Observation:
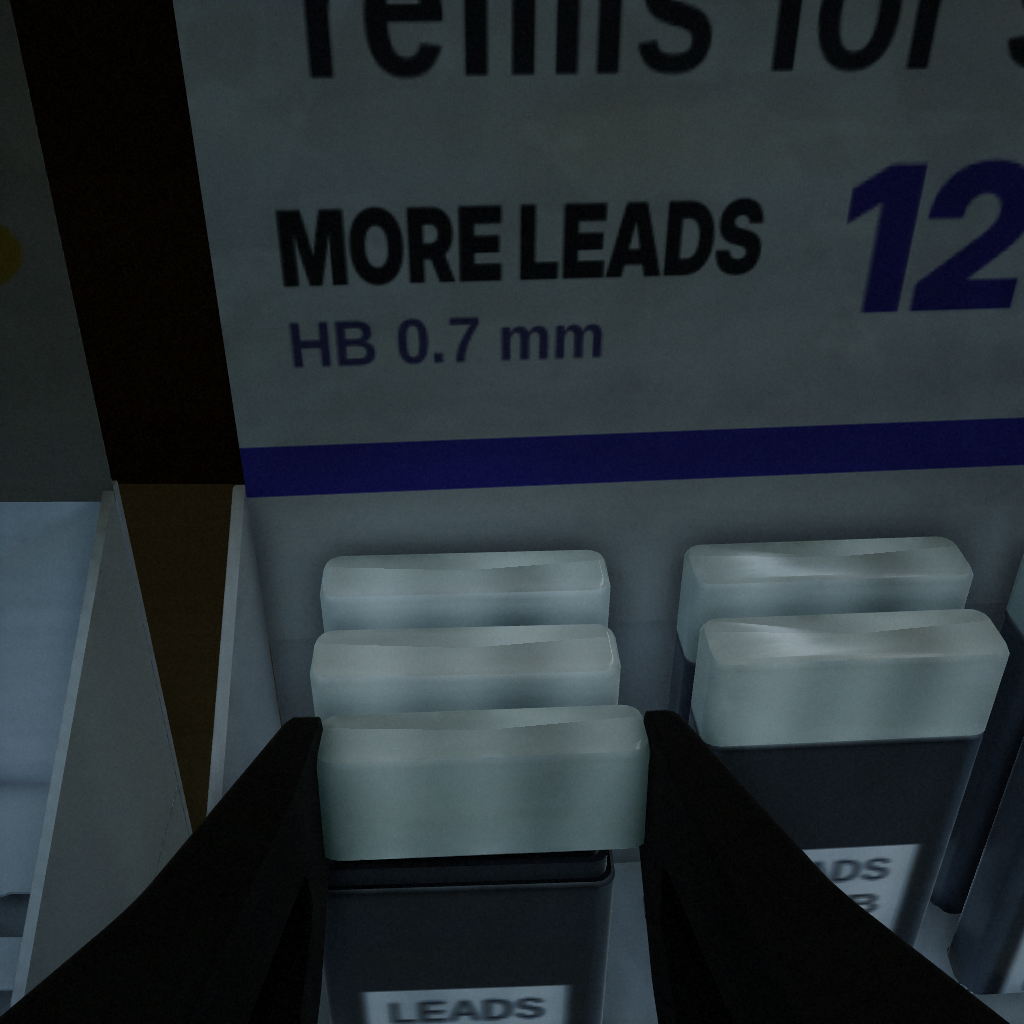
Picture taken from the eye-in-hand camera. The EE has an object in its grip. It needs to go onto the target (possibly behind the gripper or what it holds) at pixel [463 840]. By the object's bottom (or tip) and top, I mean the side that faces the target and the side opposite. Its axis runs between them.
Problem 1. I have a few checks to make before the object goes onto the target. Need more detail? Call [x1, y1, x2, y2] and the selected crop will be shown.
[170, 404, 790, 1024]
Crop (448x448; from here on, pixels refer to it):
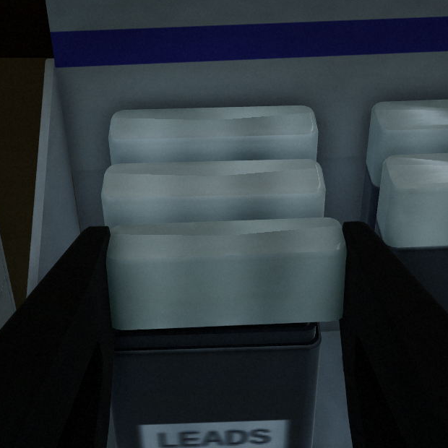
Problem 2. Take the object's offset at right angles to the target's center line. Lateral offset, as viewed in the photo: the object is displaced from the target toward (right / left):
Right
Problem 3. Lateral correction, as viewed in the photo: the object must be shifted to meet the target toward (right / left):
Left
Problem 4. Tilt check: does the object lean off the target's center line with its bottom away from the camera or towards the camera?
towards
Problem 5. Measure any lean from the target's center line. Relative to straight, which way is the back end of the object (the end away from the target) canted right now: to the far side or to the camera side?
Far side
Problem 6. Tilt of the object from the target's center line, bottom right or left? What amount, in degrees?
right, 1 degree
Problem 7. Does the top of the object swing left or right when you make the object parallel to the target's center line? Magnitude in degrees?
right, 1 degree
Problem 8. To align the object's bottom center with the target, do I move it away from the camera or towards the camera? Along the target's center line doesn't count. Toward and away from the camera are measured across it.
away
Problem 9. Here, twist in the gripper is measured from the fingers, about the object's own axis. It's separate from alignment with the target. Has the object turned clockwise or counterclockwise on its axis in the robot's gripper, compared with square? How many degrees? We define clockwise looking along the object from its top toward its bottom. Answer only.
counterclockwise, 1 degree
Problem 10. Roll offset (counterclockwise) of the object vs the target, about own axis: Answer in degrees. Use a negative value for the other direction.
0
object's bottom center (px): [227, 307]
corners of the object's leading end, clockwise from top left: [114, 292], [337, 283], [346, 322], [108, 332]
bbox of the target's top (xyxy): [105, 295, 314, 337]
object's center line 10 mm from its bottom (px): [225, 248]
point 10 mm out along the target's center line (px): [210, 267]
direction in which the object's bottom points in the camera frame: [0.01, 0.91, 0.42]
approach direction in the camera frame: [-0.01, 0.84, 0.55]
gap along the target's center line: 6 mm
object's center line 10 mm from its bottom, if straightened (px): [227, 255]
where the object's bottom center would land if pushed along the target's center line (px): [227, 333]
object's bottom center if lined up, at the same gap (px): [211, 289]
